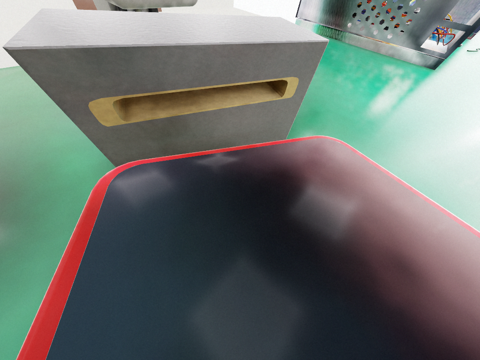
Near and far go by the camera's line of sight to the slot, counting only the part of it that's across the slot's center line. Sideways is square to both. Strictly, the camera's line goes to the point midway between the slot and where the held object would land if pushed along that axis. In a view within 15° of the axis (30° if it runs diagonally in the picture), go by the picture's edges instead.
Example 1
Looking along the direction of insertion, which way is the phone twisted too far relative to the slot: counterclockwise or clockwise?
clockwise
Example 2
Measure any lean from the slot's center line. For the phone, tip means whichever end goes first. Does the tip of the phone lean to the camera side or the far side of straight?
It leans to the far side, by 12°.
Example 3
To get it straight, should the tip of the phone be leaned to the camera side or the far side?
Lean it 12° to the camera side.
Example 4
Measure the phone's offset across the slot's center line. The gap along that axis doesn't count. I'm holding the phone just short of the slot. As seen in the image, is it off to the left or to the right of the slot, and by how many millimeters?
To the left, 4 mm
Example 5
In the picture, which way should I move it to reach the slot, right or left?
right
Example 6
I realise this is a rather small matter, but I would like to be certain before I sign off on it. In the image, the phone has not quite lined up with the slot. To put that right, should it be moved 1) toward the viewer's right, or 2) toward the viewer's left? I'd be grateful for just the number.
1
